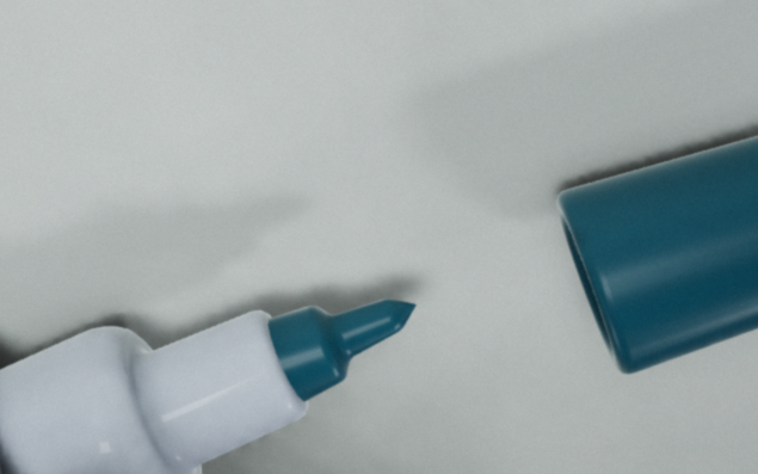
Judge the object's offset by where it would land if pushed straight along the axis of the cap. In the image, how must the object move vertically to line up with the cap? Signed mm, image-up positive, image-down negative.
-2.8 mm

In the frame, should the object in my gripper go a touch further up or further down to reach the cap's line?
down

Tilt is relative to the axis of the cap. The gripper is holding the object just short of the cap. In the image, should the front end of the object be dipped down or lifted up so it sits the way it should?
down

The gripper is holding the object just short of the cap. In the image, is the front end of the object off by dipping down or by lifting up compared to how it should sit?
up

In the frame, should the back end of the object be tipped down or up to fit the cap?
up
